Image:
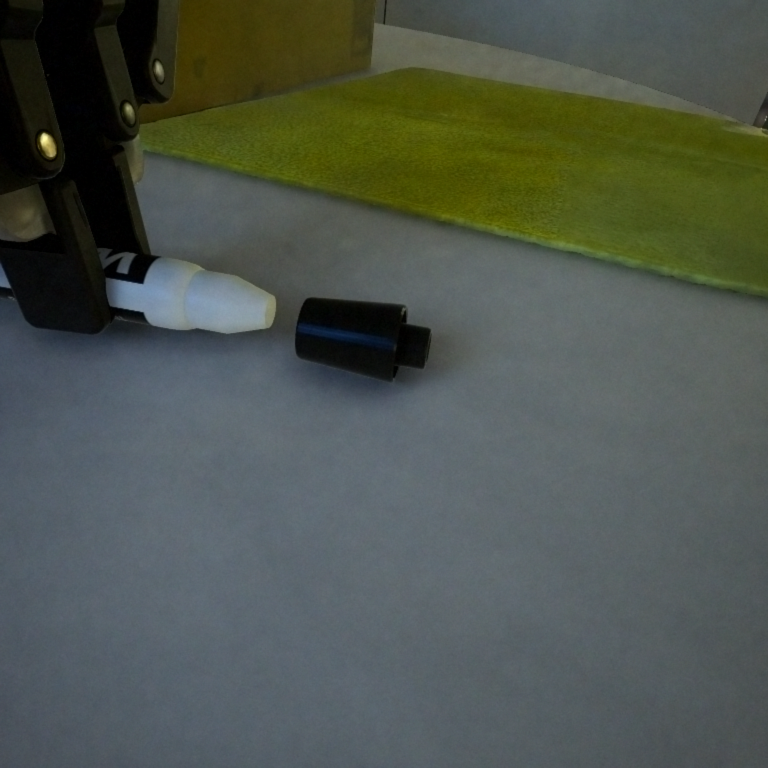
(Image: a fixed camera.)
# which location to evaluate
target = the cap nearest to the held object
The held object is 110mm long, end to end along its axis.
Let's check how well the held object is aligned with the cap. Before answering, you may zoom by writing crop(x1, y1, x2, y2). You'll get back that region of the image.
crop(100, 190, 370, 460)
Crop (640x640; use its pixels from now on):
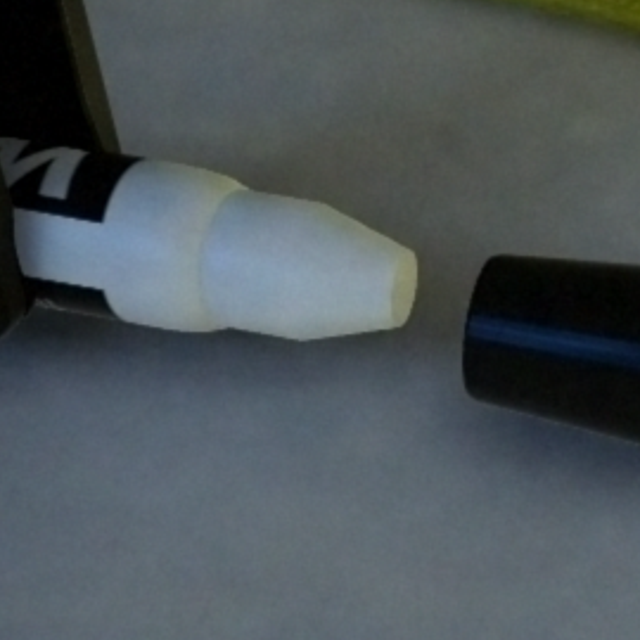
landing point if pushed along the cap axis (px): [492, 303]

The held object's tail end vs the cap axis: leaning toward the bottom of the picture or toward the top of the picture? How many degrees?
0.7 degrees up

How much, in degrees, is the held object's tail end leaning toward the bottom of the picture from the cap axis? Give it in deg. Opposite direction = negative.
-0.7
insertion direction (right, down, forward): [0.98, 0.18, -0.11]
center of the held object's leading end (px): [404, 288]
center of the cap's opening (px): [487, 328]
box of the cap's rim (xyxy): [465, 257, 508, 398]
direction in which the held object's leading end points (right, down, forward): [0.98, 0.19, -0.09]
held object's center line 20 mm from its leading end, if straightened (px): [221, 258]
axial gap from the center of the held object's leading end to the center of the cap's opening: 9 mm

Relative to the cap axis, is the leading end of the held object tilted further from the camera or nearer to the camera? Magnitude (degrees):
0.8 degrees further
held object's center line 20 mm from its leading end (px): [220, 255]

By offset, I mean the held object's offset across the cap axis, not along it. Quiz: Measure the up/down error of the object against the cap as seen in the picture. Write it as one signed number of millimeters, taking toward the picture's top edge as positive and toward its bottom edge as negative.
+3 mm
